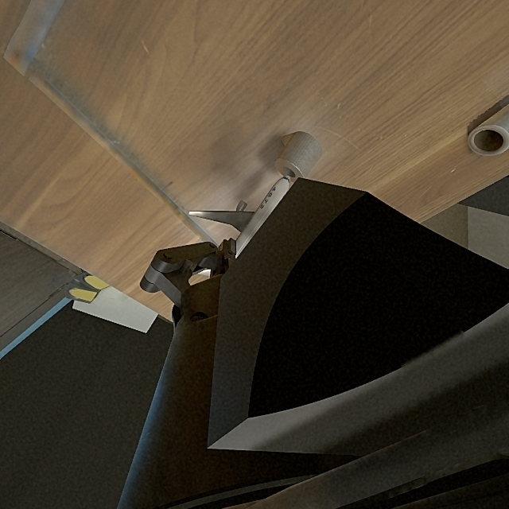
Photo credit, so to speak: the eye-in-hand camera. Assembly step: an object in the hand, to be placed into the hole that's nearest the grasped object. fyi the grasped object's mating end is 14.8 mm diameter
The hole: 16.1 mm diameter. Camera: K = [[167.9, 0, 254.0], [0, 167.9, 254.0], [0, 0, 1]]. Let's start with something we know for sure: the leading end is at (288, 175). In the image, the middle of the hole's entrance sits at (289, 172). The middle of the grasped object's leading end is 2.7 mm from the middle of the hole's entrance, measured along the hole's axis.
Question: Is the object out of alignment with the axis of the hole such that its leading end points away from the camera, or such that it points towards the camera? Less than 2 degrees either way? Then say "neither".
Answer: towards
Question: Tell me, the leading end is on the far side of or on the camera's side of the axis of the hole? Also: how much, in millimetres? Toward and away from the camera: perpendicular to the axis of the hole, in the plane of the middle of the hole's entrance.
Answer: Can't tell exactly from this view: somewhere between 2 mm to the camera's side and 9 mm to the far side. A closer look or another angle would help.
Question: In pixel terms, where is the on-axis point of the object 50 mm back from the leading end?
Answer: (261, 215)
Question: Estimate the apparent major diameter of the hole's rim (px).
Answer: 15 px
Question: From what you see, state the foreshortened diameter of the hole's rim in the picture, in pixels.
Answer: 6 px
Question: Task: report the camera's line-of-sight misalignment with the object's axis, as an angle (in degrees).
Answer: 72.6 degrees
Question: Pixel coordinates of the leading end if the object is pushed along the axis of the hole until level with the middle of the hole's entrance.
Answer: (290, 173)
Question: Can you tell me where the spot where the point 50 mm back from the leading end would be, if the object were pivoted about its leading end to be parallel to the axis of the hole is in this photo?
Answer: (261, 214)
